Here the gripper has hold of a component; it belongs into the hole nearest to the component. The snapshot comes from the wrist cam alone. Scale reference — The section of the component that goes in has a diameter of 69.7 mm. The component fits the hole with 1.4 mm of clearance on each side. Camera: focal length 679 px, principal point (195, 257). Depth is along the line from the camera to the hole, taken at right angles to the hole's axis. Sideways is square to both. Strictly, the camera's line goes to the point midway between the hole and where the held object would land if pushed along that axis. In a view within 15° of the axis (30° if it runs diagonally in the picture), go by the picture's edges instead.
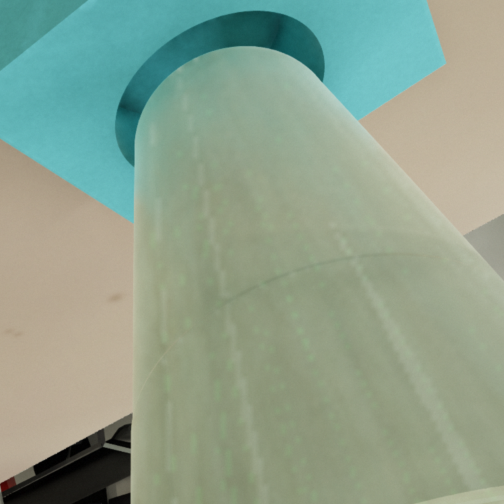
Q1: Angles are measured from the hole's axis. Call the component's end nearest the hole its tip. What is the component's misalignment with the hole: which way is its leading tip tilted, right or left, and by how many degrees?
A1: Right, 3 degrees

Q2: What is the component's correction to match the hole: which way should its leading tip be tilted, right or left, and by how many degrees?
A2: Left, 3 degrees

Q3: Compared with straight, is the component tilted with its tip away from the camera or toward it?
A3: It's tilted with its tip away from the camera.

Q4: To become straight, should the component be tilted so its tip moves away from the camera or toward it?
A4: It should be tilted so its tip moves toward the camera.

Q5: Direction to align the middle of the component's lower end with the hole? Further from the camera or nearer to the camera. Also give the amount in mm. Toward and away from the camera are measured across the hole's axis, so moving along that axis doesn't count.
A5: Nearer, 4 mm

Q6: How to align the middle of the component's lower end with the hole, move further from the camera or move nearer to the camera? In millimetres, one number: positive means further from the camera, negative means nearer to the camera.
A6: -4

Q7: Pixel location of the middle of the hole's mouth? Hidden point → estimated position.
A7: (222, 106)

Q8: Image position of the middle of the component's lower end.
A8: (234, 141)

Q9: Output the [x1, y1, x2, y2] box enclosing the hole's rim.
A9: [115, 10, 323, 181]

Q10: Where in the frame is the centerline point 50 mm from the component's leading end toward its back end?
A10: (269, 232)

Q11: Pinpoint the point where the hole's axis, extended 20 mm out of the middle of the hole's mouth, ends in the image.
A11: (245, 150)

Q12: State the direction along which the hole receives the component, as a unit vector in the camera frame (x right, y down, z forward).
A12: [-0.34, -0.80, 0.50]

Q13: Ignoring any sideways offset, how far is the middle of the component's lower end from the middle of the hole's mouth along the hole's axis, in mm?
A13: 12 mm

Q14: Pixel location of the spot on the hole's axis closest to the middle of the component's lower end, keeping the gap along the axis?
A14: (236, 132)

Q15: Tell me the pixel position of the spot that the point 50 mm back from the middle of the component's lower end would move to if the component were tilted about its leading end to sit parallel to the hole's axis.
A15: (298, 266)
